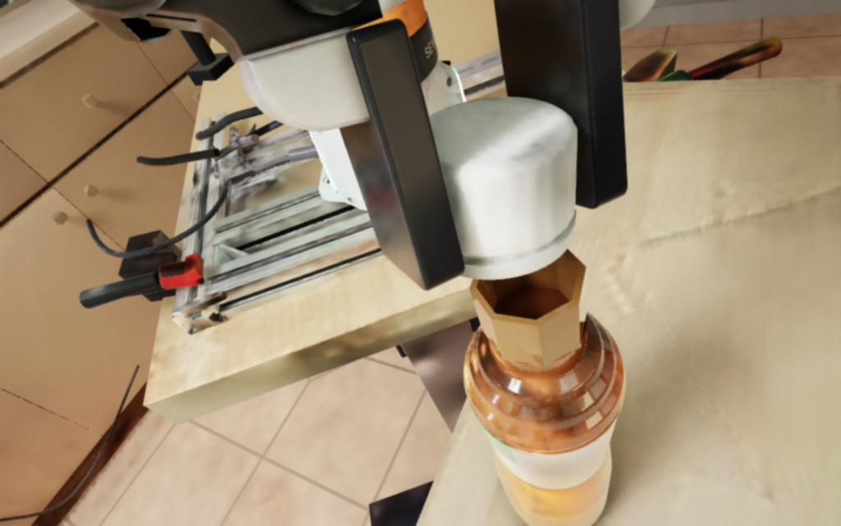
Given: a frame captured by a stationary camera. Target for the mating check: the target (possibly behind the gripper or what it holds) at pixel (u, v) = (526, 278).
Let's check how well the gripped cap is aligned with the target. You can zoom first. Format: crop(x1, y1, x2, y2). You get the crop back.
crop(280, 60, 630, 410)
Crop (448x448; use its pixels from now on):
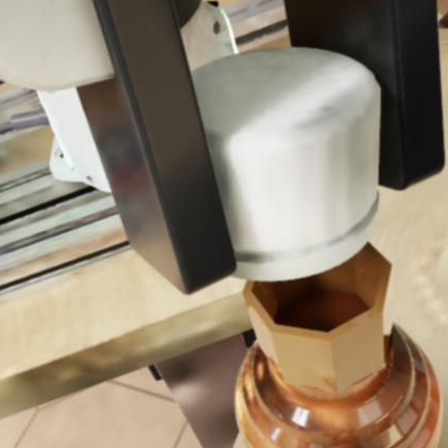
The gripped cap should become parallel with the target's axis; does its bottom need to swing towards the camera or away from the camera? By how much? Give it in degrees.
away, 8°
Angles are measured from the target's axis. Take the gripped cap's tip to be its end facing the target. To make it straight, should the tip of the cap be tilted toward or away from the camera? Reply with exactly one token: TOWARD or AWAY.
AWAY
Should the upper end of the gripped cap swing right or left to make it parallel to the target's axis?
left
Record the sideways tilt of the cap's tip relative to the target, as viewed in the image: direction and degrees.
Left, 7°
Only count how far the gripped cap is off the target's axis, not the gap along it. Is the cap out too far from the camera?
Yes
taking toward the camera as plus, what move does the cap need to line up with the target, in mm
+1.1 mm
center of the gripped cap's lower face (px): (272, 214)
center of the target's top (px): (315, 278)
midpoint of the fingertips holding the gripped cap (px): (281, 214)
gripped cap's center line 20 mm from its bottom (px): (265, 87)
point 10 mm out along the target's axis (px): (309, 238)
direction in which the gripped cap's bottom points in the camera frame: [0.15, 0.75, 0.64]
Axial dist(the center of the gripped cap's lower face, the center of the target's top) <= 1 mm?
no
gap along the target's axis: 15.4 mm
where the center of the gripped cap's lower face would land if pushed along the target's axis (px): (286, 278)
